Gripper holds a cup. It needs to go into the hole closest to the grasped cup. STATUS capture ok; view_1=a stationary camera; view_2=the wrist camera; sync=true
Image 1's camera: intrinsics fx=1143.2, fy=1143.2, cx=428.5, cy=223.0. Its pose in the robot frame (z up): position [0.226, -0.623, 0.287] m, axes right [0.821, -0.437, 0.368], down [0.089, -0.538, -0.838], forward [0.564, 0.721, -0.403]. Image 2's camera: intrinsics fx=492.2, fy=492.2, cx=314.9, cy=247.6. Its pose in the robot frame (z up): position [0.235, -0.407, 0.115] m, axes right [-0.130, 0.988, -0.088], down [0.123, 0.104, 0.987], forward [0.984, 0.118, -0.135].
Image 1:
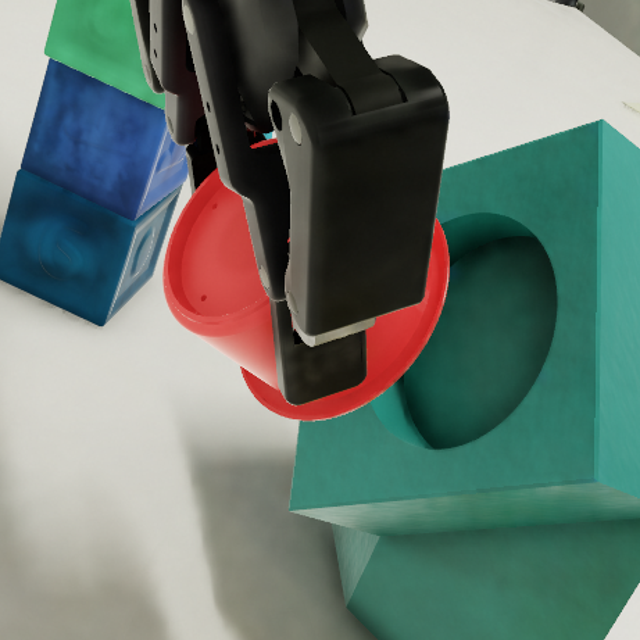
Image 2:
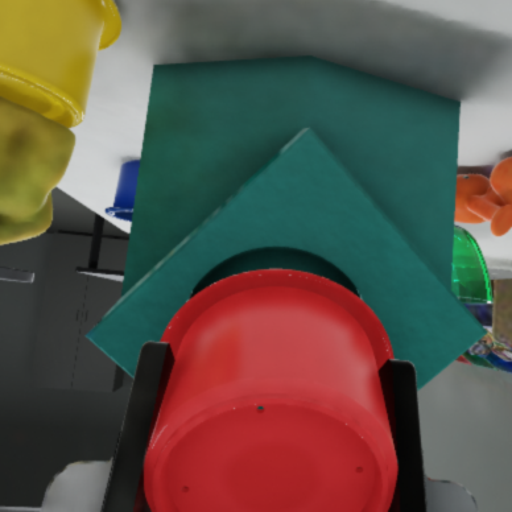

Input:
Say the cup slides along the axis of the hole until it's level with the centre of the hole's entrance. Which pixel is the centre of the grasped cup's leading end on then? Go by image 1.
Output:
(439, 347)

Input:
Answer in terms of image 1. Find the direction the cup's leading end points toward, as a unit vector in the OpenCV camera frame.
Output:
[0.53, 0.48, 0.70]

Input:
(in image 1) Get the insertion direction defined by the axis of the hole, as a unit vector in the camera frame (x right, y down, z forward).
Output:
[0.63, 0.37, 0.68]

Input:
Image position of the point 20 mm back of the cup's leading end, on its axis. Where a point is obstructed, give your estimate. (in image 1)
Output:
(299, 270)

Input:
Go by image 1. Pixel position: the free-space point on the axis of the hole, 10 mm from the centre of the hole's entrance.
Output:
(433, 316)

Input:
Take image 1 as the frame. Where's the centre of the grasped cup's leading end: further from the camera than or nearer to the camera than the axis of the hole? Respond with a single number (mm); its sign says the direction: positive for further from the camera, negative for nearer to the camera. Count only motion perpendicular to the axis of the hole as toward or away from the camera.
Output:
2.1

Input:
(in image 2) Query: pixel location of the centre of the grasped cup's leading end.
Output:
(276, 372)

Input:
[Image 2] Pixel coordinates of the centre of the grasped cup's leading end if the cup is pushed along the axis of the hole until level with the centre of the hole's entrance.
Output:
(276, 321)

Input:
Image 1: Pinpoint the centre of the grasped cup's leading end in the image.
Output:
(343, 302)

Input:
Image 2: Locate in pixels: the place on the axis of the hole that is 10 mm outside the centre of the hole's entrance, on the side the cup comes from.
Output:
(275, 350)

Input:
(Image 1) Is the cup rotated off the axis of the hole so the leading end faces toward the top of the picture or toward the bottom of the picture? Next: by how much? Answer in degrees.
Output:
down, 8°

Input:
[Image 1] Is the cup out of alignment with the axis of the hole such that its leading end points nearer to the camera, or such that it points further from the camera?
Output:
further

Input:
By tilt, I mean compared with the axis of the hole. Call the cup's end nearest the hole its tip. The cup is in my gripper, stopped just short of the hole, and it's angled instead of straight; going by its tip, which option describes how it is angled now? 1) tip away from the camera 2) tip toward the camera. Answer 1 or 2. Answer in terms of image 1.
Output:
1

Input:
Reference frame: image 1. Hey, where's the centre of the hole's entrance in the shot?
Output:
(454, 327)

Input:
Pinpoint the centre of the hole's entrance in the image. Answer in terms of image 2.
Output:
(276, 339)

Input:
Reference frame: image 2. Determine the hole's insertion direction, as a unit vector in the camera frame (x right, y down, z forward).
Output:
[-0.08, -0.23, 0.97]

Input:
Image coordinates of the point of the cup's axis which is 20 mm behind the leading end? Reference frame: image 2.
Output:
(274, 418)

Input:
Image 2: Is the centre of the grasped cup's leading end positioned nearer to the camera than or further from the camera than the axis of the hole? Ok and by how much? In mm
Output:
nearer, 7.7 mm

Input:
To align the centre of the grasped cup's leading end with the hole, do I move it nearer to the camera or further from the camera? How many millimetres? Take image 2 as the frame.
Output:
further, 7.7 mm
